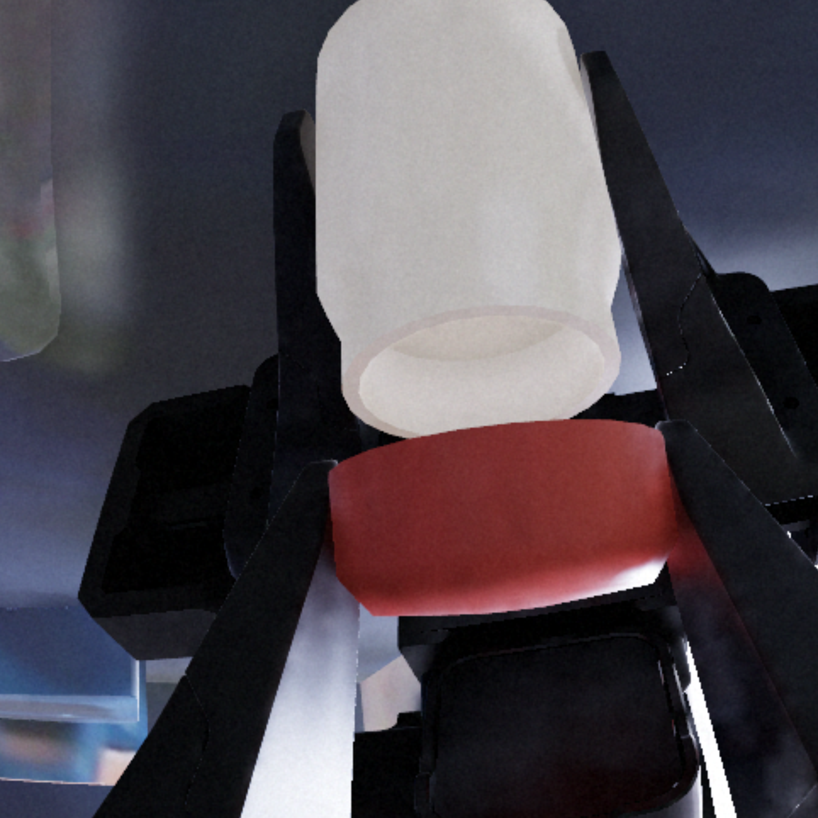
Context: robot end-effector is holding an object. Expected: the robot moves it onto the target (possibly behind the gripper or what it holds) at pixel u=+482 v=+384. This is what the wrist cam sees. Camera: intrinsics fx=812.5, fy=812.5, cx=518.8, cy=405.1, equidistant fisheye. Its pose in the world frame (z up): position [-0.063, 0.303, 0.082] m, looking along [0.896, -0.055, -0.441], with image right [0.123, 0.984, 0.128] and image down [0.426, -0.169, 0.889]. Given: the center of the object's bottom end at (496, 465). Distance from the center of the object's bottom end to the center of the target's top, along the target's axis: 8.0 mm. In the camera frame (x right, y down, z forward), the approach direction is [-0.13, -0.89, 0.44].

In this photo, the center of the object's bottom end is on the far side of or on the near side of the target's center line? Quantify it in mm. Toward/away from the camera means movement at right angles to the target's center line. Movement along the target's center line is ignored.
6.6 mm to the far side

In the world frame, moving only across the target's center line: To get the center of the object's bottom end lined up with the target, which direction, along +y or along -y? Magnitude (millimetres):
0.2 mm +y

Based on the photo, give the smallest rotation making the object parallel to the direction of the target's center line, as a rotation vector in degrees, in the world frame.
[-2, -11, 0]

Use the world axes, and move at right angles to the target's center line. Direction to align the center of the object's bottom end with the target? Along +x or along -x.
-x

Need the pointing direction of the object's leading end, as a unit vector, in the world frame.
[-0.19, 0.03, -0.98]

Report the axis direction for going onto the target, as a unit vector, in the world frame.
[0.00, 0.00, -1.00]

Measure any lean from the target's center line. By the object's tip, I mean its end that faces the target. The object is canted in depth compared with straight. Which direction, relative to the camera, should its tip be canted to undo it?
Away from the camera

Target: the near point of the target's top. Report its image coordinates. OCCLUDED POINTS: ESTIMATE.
(472, 307)

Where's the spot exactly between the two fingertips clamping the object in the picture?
(484, 467)

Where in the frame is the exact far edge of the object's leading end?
(500, 492)

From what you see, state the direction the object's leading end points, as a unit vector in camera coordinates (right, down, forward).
[-0.12, -0.96, 0.26]

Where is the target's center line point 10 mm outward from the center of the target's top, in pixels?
(492, 460)

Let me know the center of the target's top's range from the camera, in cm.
9.8 cm

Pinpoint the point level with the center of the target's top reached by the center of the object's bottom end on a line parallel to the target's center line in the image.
(489, 408)

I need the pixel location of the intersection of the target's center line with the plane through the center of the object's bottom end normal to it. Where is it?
(490, 444)
